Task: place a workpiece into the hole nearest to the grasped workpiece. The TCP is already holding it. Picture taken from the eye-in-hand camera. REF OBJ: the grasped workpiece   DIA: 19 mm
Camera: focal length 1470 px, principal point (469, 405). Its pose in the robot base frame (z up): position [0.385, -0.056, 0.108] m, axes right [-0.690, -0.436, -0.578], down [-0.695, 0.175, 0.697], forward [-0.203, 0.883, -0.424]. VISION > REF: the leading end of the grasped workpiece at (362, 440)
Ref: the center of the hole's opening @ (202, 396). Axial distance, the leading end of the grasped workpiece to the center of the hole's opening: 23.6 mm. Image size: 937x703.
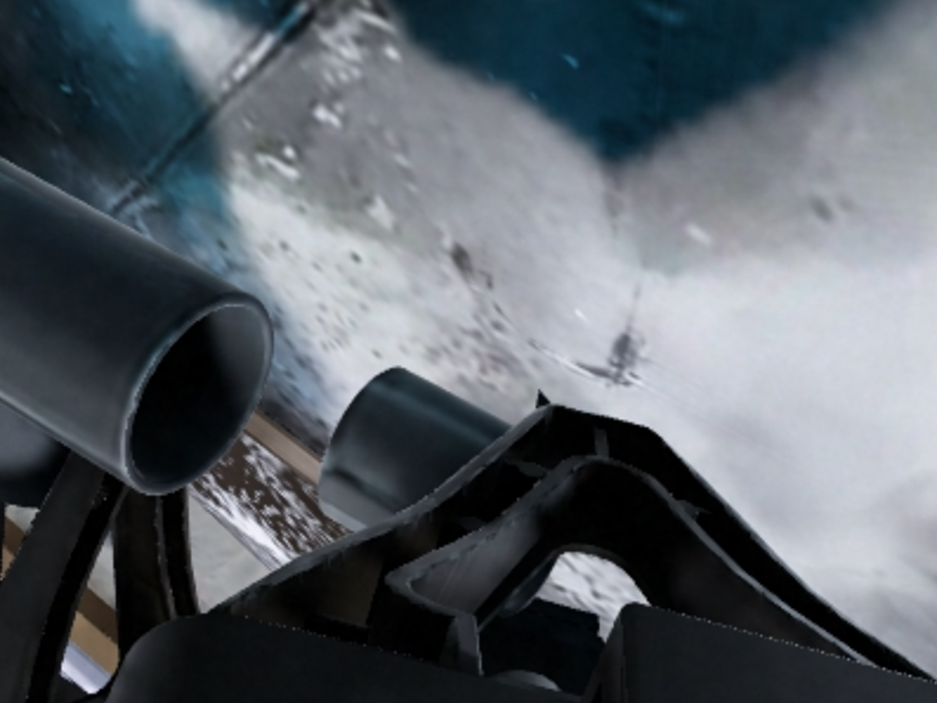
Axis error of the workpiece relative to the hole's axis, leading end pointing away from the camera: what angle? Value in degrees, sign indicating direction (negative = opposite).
0
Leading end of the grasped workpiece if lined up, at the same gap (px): (355, 486)
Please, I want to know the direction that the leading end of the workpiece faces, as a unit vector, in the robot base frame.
[0.80, 0.60, 0.02]
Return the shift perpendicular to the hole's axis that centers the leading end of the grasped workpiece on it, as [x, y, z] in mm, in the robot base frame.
[-3.9, 5.2, 2.8]
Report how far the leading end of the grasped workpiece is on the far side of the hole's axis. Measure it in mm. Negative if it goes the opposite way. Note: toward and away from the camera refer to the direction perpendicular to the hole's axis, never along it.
-4.9
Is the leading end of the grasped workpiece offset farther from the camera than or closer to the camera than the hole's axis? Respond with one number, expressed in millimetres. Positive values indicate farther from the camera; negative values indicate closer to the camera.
-4.9
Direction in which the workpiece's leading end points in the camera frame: [-0.83, -0.44, 0.35]
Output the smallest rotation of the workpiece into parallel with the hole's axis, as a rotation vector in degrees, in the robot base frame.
[0, 1, 0]
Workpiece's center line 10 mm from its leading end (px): (434, 479)
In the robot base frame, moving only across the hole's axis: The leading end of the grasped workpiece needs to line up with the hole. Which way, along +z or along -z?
+z
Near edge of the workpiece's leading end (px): (332, 421)
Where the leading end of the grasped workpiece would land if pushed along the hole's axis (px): (206, 350)
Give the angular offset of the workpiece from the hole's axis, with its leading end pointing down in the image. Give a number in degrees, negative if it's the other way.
1
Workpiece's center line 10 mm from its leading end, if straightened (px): (433, 480)
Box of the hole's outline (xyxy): [132, 306, 266, 482]
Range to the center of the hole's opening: 18.3 cm
